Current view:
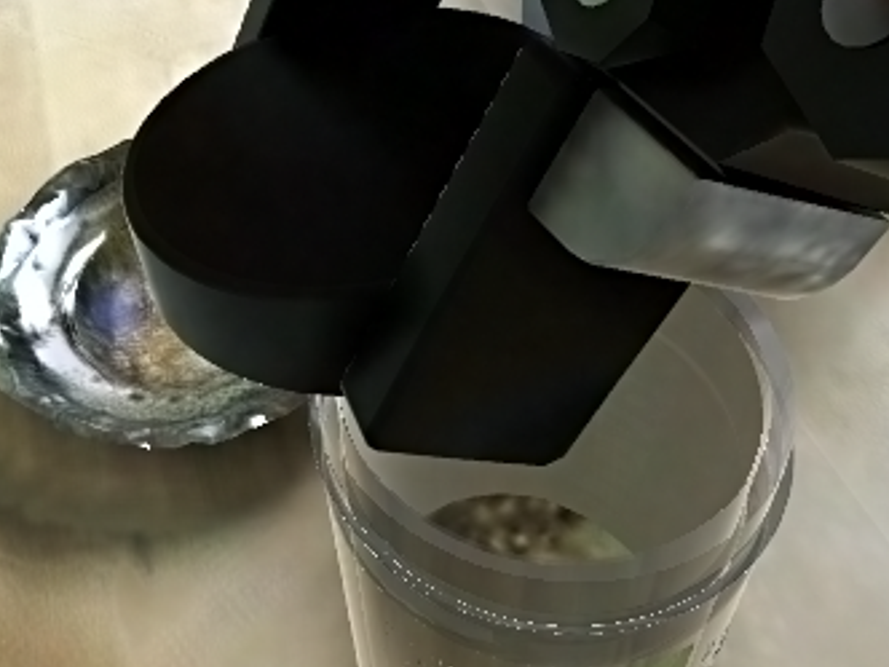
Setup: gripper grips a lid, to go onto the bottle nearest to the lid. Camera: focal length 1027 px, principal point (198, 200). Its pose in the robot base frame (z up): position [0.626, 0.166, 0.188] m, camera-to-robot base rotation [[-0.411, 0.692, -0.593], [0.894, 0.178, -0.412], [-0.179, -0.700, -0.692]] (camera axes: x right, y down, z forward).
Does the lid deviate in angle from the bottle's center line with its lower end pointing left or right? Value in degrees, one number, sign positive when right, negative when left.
4

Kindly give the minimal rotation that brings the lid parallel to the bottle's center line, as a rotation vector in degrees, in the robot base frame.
[-6, 4, 0]

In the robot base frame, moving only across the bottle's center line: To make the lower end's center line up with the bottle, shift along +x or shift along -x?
+x

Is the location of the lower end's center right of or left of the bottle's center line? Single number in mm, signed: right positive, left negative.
-17.5

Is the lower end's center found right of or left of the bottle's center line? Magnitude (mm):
left, 17.5 mm

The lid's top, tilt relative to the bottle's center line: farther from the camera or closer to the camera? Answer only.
farther

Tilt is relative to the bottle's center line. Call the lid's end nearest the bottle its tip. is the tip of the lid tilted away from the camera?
no

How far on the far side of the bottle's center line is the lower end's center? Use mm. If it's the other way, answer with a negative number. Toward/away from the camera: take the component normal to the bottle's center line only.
15.1

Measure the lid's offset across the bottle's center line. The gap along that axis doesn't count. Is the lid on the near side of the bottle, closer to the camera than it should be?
No

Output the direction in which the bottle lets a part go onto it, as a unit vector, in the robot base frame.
[0.00, 0.00, -1.00]
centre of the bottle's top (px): (540, 363)
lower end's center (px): (367, 219)
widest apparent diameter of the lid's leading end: 469 px
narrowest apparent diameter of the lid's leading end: 302 px
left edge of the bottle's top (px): (312, 358)
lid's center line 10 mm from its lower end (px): (354, 148)
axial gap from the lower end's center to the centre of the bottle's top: 5.3 mm
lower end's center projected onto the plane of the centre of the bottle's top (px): (370, 251)
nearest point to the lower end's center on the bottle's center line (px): (542, 330)
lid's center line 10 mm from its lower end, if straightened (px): (361, 153)
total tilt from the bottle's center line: 7 deg
